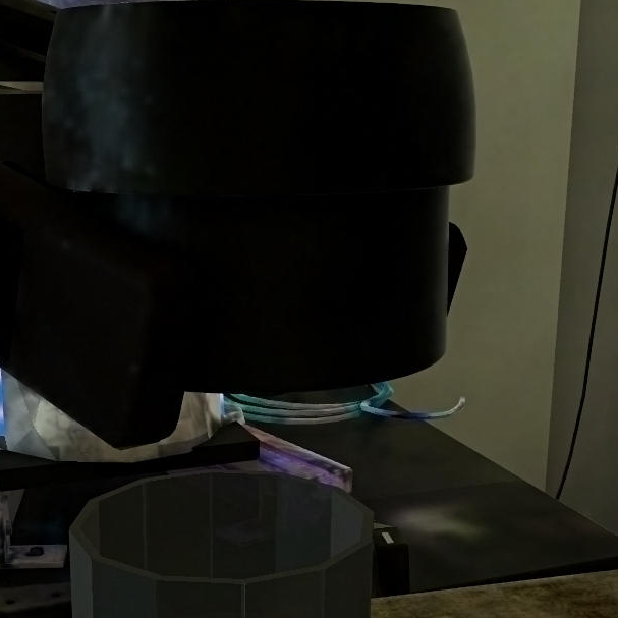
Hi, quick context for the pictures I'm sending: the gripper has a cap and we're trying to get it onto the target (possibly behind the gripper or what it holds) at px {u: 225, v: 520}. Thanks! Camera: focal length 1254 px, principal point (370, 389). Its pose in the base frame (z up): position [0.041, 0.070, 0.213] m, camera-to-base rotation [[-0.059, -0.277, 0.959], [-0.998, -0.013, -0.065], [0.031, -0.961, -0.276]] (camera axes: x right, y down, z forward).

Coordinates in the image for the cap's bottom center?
(266, 352)

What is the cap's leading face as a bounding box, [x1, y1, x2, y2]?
[83, 320, 445, 395]

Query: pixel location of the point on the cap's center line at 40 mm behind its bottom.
(258, 32)

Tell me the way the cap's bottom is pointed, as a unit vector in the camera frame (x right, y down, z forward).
[0.00, 0.97, 0.23]

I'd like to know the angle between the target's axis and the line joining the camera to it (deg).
68°

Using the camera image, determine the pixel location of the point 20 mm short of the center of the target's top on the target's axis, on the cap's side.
(225, 378)

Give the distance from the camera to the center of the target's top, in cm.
17.2 cm

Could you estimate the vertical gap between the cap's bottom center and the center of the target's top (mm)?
23.7 mm

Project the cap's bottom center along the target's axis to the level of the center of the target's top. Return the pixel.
(265, 523)

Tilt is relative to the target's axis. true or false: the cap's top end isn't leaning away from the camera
false

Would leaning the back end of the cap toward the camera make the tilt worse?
No

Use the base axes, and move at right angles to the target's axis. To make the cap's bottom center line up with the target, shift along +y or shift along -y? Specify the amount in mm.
+y, 5.4 mm

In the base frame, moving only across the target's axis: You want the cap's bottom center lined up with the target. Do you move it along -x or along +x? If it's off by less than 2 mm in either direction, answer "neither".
neither

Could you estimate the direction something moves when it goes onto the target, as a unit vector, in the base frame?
[0.00, 0.00, -1.00]

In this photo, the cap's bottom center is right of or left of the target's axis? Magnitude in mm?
right, 5.3 mm

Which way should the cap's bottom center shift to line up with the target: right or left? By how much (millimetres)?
left, 5.3 mm

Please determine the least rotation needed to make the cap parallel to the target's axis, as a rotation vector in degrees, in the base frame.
[2, -3, 0]

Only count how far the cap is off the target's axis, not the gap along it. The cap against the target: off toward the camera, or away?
toward the camera

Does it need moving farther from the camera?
Yes.

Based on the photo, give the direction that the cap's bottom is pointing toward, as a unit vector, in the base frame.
[-0.05, -0.03, -1.00]

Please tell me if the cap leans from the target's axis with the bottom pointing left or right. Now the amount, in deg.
right, 2°

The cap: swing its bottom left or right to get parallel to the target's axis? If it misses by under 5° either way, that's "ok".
ok
